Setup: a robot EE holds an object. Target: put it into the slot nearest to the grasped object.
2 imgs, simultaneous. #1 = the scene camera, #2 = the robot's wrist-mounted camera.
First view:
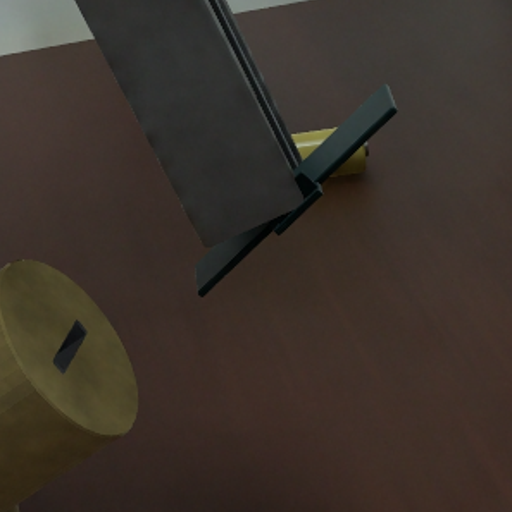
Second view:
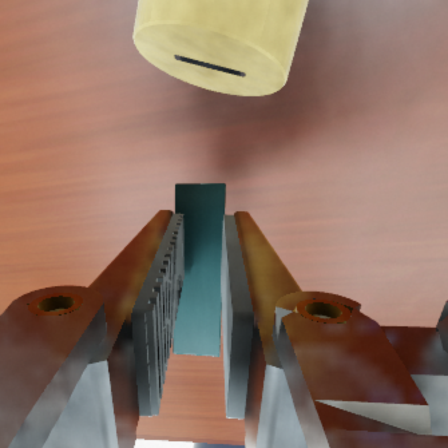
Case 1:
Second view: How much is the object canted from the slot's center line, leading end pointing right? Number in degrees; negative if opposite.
-11.9

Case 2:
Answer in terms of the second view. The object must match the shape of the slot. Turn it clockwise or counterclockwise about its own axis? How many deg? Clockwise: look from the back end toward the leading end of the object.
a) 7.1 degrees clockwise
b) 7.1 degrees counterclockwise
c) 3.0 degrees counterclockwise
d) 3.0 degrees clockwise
a

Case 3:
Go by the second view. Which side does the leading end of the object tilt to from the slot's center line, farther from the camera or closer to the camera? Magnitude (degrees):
Farther, 7.9 degrees

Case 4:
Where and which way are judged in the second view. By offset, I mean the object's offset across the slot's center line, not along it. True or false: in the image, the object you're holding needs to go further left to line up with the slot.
True

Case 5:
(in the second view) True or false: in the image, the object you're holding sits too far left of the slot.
False

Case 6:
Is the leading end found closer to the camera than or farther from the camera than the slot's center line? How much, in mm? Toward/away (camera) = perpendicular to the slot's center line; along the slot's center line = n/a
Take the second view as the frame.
Farther, 4.3 mm

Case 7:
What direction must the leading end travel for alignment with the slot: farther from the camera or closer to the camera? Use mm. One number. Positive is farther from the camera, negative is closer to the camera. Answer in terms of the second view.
-4.3

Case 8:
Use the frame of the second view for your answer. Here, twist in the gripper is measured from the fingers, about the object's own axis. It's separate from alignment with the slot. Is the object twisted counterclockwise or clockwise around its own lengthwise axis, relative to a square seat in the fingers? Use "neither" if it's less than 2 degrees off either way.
Counterclockwise
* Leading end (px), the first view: [197, 281]
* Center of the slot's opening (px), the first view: [70, 346]
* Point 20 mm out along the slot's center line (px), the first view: [143, 296]
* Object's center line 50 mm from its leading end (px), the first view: [378, 109]
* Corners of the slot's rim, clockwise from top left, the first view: [76, 322], [85, 333], [64, 371], [54, 359]
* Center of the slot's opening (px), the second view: [210, 66]
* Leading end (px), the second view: [200, 183]
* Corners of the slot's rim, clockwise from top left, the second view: [178, 55], [241, 71], [240, 76], [179, 60]
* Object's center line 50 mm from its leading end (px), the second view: [196, 344]
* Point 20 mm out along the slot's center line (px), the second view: [192, 145]
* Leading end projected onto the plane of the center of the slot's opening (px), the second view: [225, 76]
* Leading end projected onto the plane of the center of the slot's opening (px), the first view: [90, 354]

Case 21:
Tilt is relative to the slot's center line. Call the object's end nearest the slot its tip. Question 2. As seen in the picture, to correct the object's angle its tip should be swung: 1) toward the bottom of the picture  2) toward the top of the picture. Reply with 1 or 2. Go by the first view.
2

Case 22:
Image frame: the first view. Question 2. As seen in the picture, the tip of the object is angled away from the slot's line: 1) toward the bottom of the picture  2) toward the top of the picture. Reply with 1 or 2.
1
